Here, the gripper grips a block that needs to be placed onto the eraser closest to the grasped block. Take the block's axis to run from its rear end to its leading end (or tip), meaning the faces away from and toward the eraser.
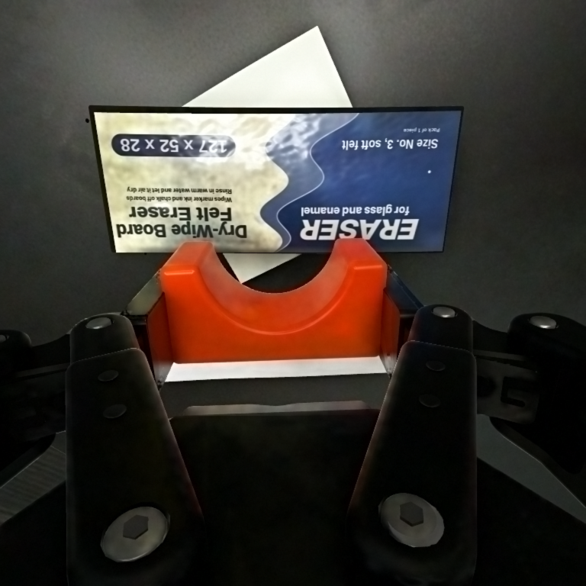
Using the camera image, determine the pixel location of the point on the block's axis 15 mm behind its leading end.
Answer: [275, 296]
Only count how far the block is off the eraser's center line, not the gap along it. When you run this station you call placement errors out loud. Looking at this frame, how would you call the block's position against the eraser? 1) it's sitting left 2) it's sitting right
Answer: 1
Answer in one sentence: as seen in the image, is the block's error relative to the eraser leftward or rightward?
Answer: Its error is leftward.
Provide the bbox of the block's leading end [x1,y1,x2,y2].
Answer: [181, 236, 365, 322]
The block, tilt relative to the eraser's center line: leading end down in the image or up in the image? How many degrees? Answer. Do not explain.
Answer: up, 1°
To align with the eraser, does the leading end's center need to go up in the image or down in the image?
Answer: up
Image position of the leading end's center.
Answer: [275, 280]
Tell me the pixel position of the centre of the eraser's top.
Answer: [276, 185]
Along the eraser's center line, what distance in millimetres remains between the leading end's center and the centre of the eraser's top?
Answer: Unclear when looking along the axis: about 8 to 24 mm. A side view would help.
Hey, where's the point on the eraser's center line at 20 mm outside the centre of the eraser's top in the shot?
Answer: [275, 191]
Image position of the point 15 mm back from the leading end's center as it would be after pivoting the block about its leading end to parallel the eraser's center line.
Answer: [274, 296]
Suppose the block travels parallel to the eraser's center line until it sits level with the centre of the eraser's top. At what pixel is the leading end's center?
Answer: [276, 265]
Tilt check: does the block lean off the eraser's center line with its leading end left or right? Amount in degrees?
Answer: left, 1°
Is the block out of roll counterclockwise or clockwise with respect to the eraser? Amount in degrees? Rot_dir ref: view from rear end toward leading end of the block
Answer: counterclockwise, 1°
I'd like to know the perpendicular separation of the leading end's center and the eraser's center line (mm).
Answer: 30.0 mm
